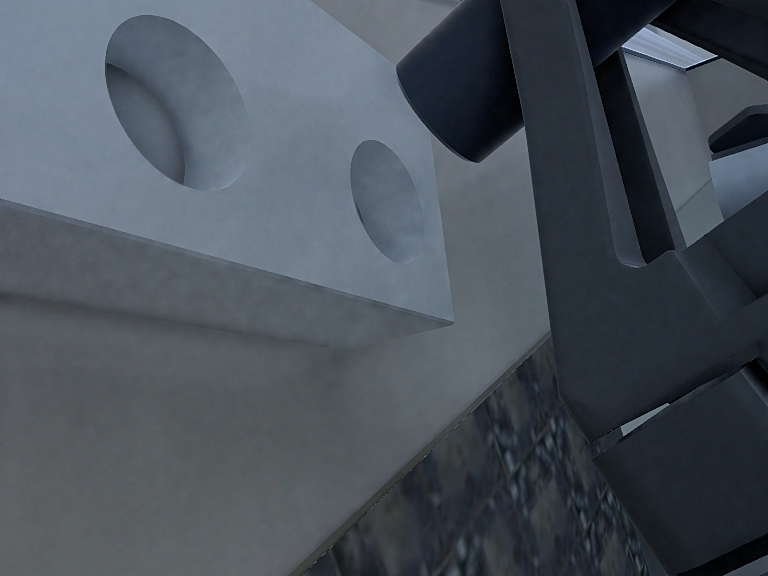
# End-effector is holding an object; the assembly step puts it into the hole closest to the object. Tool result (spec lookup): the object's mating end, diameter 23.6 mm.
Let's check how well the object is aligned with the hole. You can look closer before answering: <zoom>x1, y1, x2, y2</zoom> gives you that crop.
<zoom>250, 0, 680, 430</zoom>
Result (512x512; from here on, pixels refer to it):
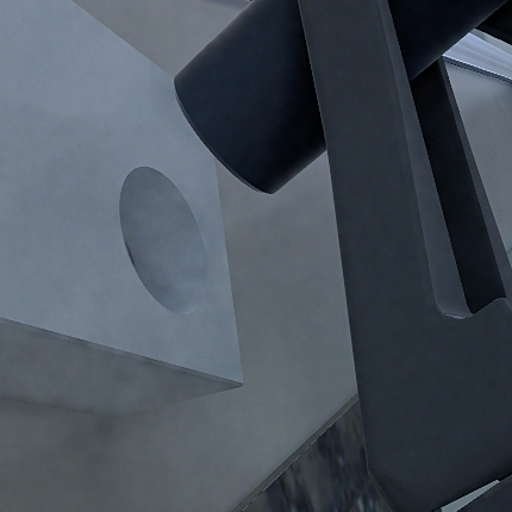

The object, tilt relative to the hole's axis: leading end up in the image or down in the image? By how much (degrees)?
Down, 19°

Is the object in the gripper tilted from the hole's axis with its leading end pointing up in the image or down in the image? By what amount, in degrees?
Down, 19°

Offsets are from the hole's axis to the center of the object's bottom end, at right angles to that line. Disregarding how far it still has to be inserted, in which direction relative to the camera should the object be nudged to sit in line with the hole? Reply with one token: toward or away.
toward

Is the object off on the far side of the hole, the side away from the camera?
Yes

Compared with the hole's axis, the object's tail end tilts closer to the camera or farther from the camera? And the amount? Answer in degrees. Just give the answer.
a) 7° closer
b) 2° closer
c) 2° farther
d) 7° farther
d

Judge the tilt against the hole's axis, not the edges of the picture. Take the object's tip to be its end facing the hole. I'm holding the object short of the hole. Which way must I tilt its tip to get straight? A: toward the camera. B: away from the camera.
B

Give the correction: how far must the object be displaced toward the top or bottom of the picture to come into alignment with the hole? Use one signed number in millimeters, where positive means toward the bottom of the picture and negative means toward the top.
+12 mm

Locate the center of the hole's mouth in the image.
(166, 240)

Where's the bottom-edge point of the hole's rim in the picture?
(193, 311)

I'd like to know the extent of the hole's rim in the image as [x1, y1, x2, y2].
[119, 167, 207, 314]

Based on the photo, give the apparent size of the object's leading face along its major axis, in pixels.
153 px

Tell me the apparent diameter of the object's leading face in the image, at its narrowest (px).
39 px

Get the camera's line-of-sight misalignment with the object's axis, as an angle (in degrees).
75°

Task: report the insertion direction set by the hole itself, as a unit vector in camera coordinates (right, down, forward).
[-0.82, 0.23, 0.53]

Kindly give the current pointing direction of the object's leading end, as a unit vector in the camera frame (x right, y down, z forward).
[-0.70, 0.55, 0.45]

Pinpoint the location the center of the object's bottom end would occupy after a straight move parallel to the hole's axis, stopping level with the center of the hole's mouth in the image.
(153, 166)

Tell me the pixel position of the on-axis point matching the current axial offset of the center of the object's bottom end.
(238, 213)

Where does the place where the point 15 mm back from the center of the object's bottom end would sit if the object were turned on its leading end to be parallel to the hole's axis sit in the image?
(311, 99)
